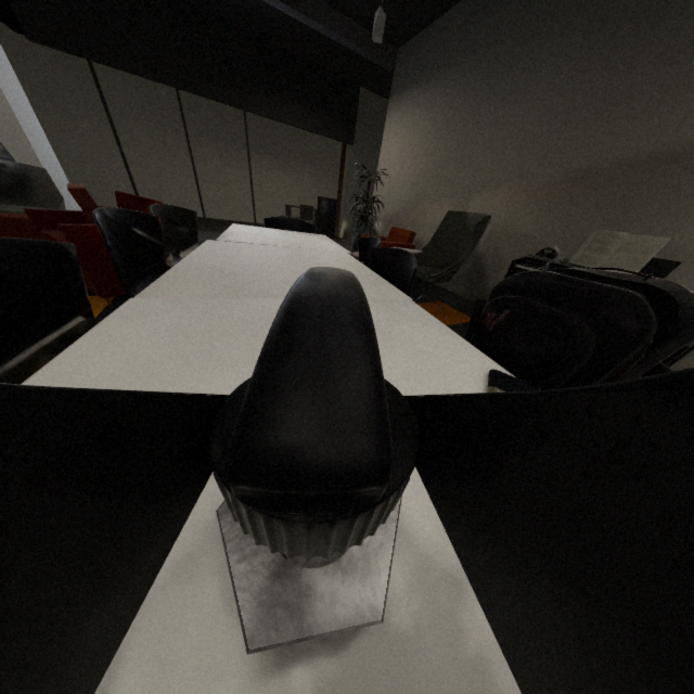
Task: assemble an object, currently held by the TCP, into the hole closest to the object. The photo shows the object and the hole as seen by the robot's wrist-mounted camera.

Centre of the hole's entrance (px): (317, 499)
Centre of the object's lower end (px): (319, 446)
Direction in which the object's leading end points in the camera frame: [-0.10, 0.89, 0.44]
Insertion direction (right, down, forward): [-0.13, 0.81, 0.57]
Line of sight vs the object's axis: 37.4°
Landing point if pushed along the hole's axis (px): (311, 525)
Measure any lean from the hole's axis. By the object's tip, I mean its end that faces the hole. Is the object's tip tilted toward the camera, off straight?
Yes.
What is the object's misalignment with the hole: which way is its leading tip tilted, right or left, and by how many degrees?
Right, 1.7 degrees
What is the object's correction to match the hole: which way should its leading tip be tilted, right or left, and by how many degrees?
Left, 1.7 degrees
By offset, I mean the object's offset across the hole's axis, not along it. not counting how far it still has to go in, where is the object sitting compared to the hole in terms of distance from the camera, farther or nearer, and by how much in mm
nearer, 15 mm
